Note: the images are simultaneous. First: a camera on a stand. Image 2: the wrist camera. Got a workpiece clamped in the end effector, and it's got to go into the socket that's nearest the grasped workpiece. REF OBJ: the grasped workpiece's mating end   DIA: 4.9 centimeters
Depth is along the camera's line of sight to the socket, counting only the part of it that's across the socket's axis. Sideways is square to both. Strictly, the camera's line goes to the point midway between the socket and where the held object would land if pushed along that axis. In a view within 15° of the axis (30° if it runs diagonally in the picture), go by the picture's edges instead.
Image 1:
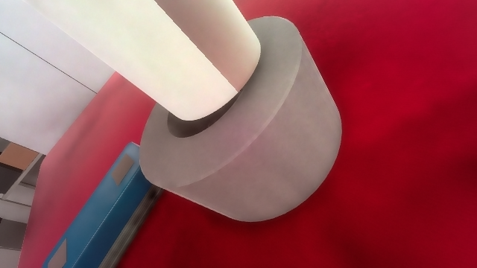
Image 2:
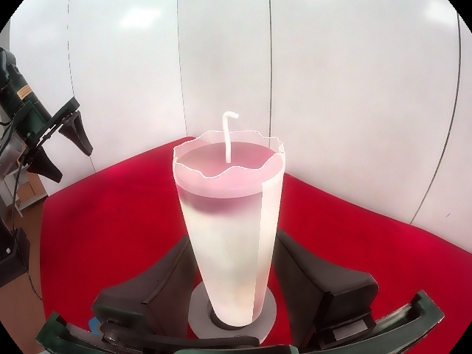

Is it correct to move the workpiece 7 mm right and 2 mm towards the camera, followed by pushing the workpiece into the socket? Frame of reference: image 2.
No. That move goes the wrong way. Shift the workpiece 7 mm left and 2 mm towards the camera. Then guide it straight in.
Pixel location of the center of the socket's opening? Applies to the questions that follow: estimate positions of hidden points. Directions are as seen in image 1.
(205, 90)
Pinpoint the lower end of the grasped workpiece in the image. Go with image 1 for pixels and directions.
(215, 77)
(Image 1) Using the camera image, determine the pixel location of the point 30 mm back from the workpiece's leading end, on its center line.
(161, 20)
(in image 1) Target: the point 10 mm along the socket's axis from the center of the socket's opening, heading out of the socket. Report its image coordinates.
(188, 75)
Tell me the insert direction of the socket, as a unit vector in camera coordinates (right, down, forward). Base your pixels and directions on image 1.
[0.58, 0.51, 0.63]
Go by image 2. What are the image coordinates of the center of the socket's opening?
(231, 308)
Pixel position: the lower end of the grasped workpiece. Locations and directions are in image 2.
(237, 305)
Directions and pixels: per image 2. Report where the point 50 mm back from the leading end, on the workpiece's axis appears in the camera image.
(236, 282)
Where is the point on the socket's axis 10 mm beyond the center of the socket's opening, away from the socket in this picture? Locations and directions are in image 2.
(230, 304)
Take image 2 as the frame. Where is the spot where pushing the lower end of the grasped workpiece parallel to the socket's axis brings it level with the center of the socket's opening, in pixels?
(237, 305)
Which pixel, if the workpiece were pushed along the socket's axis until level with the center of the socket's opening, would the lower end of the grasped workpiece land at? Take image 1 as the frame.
(216, 78)
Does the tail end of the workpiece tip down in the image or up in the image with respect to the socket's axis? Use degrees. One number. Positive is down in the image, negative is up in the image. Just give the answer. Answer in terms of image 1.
-0.6
